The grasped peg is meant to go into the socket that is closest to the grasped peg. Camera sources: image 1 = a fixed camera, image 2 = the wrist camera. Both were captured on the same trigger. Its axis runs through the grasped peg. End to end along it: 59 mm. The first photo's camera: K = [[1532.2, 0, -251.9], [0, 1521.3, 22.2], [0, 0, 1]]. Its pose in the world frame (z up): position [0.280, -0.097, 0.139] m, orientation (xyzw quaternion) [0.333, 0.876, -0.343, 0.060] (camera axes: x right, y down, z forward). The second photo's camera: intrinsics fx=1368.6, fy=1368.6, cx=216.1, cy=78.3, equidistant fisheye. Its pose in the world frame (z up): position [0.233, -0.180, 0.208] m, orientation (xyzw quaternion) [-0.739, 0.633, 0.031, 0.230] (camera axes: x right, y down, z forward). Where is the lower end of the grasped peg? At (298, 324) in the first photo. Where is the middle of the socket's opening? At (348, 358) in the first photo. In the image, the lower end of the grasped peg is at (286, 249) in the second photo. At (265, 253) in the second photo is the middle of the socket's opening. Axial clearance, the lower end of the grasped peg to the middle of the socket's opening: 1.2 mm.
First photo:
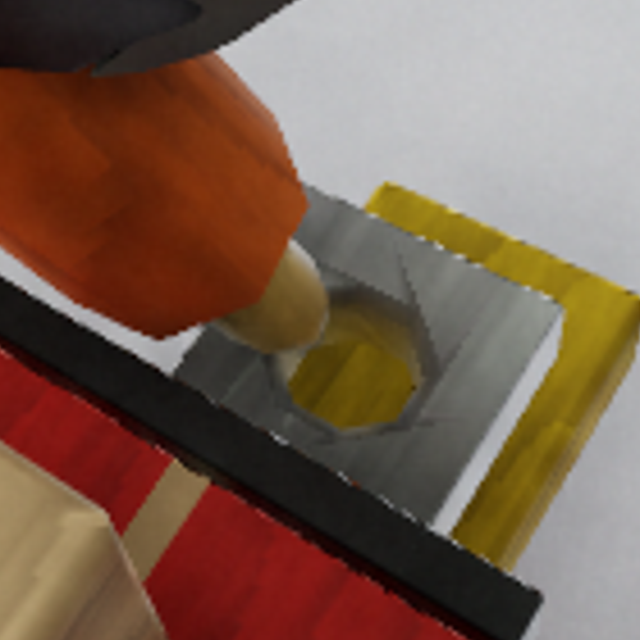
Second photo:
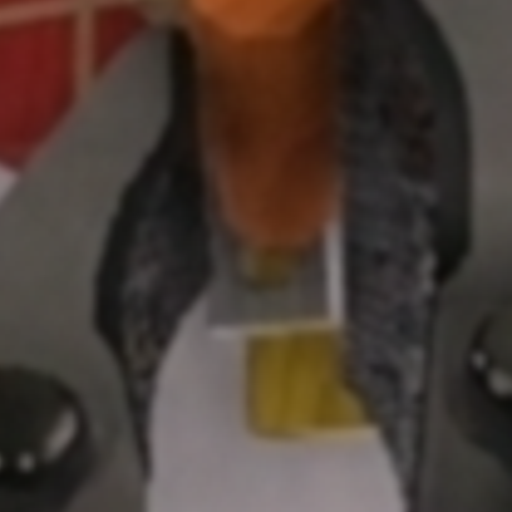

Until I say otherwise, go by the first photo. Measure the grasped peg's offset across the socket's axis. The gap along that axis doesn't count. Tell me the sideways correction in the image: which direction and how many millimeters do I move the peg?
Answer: Right, 2.5 mm
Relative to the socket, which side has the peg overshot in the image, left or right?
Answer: Left
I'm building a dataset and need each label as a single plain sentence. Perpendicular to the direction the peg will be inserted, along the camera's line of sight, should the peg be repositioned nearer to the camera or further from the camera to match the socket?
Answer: It should be repositioned nearer to the camera.
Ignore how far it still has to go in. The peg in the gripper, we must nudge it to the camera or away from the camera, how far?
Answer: To the camera, 1.7 mm.
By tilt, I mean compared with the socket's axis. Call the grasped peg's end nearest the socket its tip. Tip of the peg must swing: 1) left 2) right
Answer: 1
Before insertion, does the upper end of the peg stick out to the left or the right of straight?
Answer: left
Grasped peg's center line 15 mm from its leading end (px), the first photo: (182, 219)
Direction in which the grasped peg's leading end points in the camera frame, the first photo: [0.62, 0.49, 0.62]
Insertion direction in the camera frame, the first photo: [0.33, 0.56, 0.76]
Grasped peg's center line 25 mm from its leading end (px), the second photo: (278, 155)
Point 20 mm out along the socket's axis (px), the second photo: (210, 219)
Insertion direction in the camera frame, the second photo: [0.34, 0.30, 0.89]
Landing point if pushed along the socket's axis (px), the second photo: (289, 250)
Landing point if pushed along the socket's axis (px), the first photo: (299, 332)
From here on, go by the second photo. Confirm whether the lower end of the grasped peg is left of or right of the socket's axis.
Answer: Right
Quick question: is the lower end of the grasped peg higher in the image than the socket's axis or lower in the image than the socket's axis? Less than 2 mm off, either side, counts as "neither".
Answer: neither
